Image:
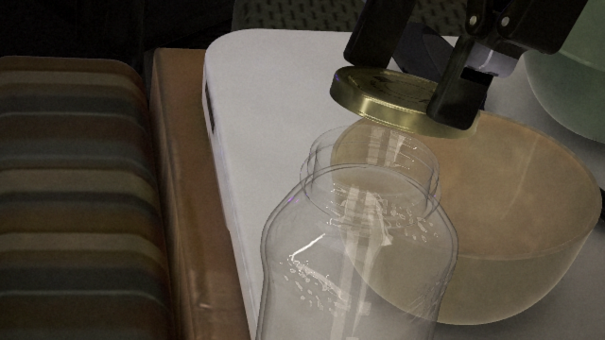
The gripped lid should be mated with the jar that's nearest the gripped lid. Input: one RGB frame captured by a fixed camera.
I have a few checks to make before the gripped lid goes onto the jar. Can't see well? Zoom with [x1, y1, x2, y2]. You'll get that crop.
[250, 0, 540, 290]
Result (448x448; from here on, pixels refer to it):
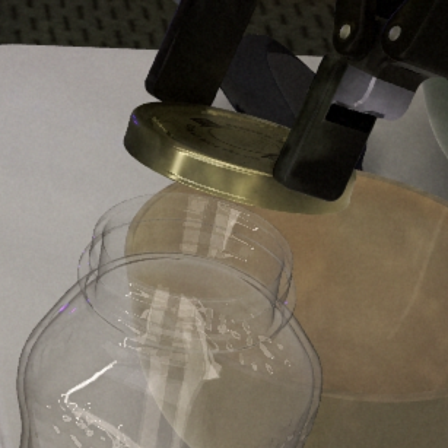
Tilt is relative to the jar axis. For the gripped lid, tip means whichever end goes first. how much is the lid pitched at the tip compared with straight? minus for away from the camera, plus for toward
+16°
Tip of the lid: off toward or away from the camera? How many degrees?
Toward, 16°
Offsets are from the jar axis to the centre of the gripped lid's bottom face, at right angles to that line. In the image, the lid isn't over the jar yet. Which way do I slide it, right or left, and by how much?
Left, 7.9 mm
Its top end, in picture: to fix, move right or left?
left
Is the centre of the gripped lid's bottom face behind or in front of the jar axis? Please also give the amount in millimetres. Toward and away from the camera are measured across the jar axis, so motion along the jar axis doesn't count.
behind, 17.6 mm
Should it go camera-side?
Yes.
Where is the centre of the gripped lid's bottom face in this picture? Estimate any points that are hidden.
(235, 172)
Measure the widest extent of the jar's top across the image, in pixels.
202 px
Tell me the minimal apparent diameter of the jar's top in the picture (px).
107 px
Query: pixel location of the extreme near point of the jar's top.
(183, 299)
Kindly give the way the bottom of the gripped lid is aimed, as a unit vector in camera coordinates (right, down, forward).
[-0.25, 0.92, 0.29]
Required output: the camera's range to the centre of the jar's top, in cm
72.1 cm
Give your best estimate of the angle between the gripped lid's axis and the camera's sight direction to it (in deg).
76°
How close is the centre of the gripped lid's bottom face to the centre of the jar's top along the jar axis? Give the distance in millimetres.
15.5 mm
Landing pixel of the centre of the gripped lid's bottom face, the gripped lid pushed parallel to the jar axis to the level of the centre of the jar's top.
(227, 217)
